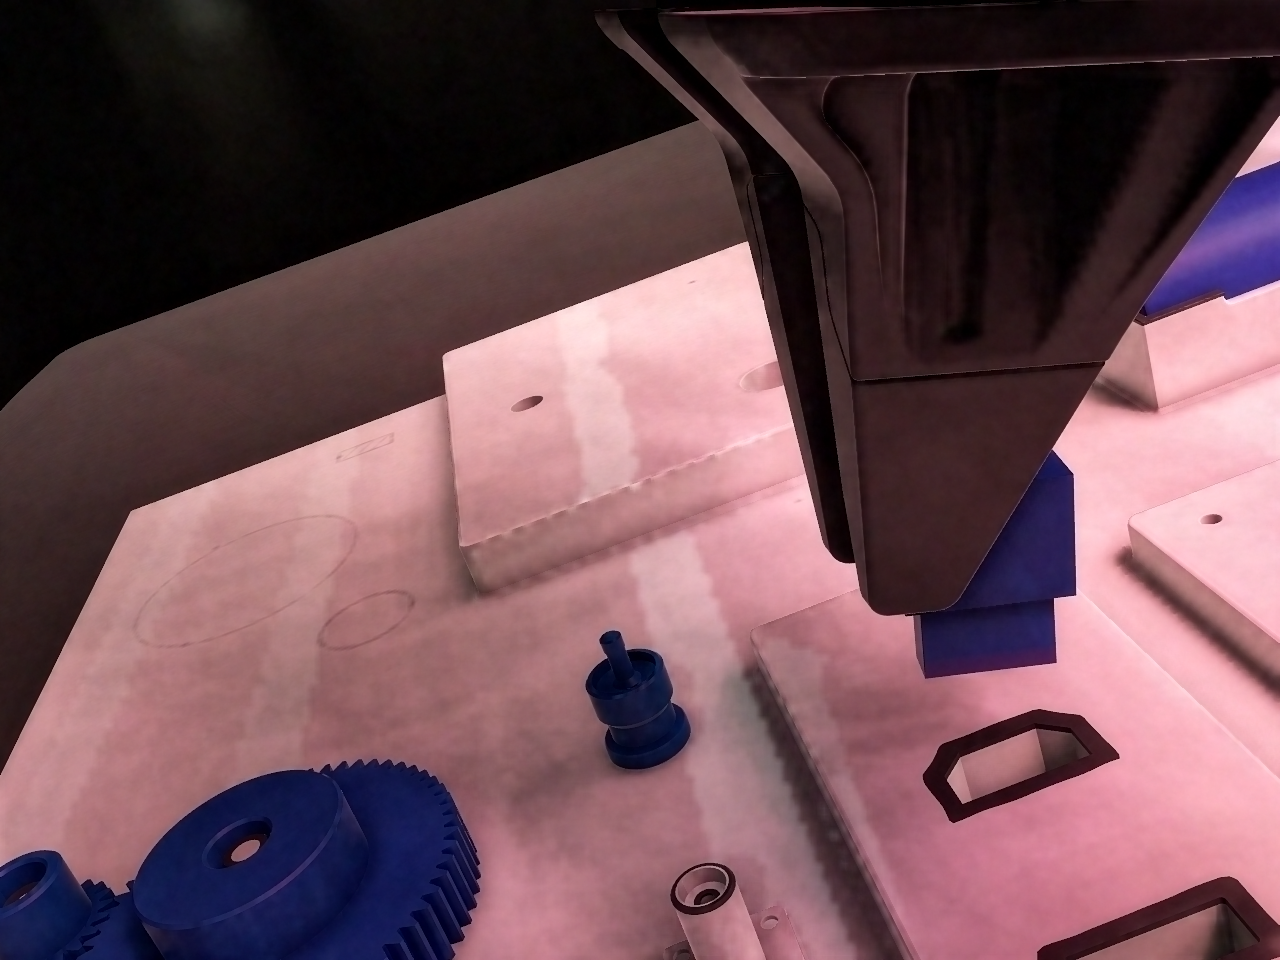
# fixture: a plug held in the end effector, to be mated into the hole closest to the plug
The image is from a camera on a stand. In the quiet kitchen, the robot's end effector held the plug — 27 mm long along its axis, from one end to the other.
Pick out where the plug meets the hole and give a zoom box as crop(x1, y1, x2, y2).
crop(800, 440, 1220, 860)
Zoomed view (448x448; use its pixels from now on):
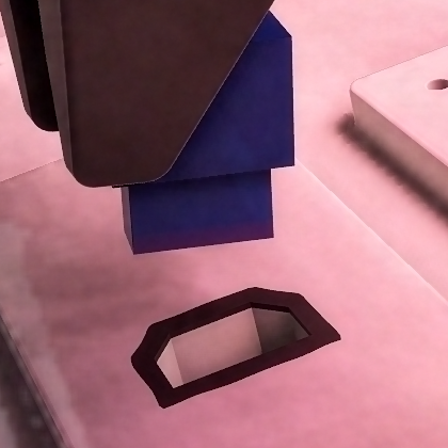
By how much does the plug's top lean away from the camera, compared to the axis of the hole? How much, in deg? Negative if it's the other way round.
5
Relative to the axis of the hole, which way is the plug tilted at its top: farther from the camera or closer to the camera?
farther
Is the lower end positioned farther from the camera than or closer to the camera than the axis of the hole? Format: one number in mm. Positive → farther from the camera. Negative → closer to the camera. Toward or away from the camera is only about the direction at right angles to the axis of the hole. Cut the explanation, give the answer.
1.6
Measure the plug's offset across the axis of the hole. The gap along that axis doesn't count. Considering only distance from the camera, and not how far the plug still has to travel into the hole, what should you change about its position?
Move it closer to the camera
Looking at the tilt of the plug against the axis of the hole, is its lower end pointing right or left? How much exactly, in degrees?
left, 10°
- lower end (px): (195, 230)
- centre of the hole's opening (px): (225, 338)
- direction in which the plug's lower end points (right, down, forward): [0.14, 0.93, 0.35]
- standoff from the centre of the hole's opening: 16.0 mm
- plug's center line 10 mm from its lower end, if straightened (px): (178, 163)
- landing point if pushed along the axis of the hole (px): (221, 331)
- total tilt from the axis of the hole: 11°
